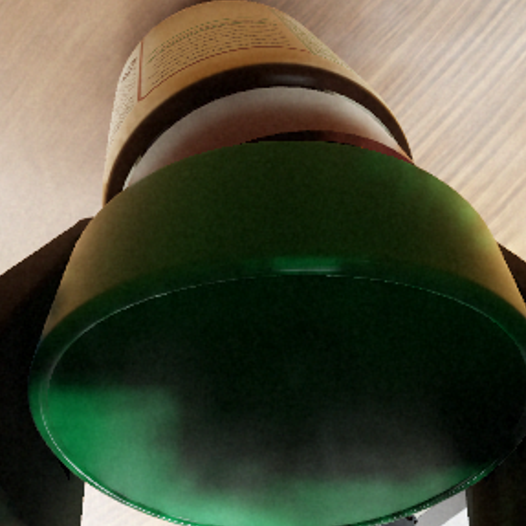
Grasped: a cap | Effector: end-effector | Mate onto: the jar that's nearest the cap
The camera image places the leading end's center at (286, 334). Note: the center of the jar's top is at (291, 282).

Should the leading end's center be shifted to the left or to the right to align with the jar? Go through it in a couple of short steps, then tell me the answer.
Leading end at (286, 334), jar at (291, 282)
Gap along the axis ≈ 14.2 mm
Pushed straight on, it lands at (266, 275)
Its miss has a component of 20.9 px to the left
Scale that way ≈ 5.82 px/mm
Offset = 20.9 / 5.82 = 3.6 mm
Answer: right
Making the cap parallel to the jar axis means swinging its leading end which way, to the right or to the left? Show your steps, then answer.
Leading end at (286, 334)
20 mm back along its center line: (290, 447)
If it were straight, that would be at (322, 440)
The difference has a component of 32.7 px to the left
At about 7.97 px/mm, that's 32.7 / 7.97 = 4.1 mm
Its back end leans asin(4.1 / 20) = 12° that way, so its leading end points to the right
Answer: left
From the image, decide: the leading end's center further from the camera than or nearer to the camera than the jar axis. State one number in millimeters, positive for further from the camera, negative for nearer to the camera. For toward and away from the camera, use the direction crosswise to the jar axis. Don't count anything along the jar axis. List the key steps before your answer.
Leading end at (286, 334), jar at (291, 282)
Gap along the axis ≈ 14.2 mm
Pushed straight on, it lands at (266, 275)
Its miss has a component of 14.8 px nearer to the camera
Scale that way ≈ 4.23 px/mm
Offset = 14.8 / 4.23 = 3.5 mm
Answer: -3.5
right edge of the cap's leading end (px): (503, 282)
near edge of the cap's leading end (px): (218, 147)
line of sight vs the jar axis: 43°
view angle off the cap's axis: 48°
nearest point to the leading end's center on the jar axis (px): (313, 340)
